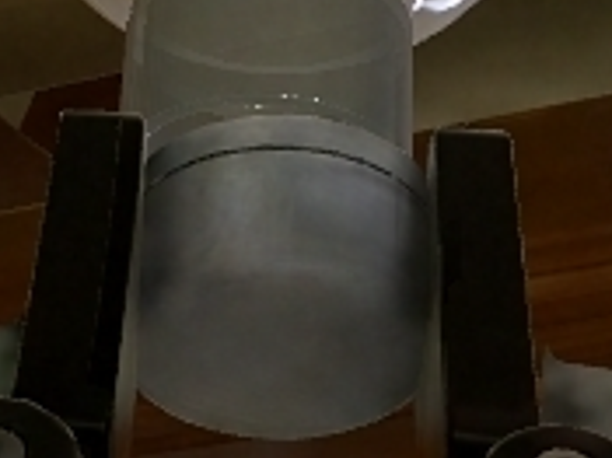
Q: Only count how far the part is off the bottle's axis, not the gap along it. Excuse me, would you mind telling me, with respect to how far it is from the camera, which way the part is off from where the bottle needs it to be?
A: Too near the camera

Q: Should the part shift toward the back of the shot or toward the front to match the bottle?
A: Toward the back

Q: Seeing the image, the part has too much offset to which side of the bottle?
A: The right

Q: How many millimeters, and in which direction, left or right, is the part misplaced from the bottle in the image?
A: 2 mm, right

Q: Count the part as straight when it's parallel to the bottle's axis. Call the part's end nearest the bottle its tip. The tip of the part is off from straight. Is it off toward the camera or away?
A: away
